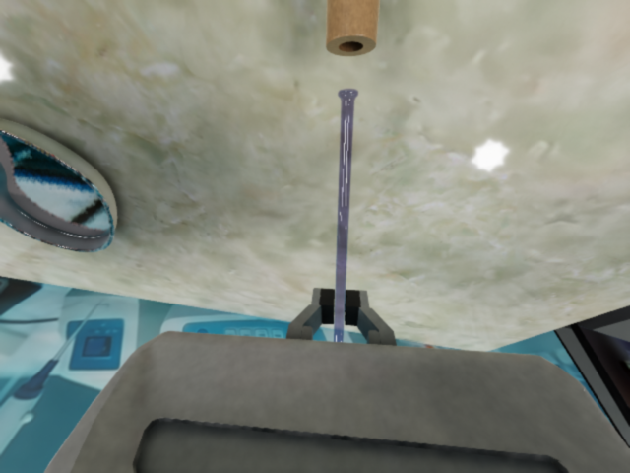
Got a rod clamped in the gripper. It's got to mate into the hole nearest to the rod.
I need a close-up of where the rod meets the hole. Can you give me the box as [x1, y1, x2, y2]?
[270, 10, 450, 190]
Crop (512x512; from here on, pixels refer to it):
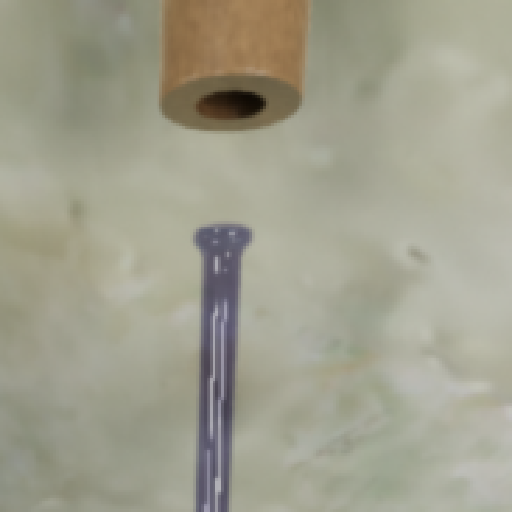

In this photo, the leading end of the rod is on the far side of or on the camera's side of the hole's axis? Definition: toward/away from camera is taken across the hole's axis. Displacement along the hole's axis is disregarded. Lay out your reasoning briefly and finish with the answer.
Leading end at (223, 226), hole at (230, 105)
Gap along the axis ≈ 15.5 mm
Pushed straight in, it lands at (228, 117)
Its miss has a component of 11.5 px away from the camera
Scale that way ≈ 2.53 px/mm
Offset = 11.5 / 2.53 = 4.5 mm
Final answer: Far side

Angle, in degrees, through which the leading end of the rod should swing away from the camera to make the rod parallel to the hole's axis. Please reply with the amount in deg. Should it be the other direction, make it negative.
1
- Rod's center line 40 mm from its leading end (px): (213, 467)
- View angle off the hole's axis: 71°
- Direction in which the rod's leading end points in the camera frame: [0.00, -0.94, -0.35]
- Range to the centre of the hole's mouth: 13.6 cm
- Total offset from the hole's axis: 4.5 mm
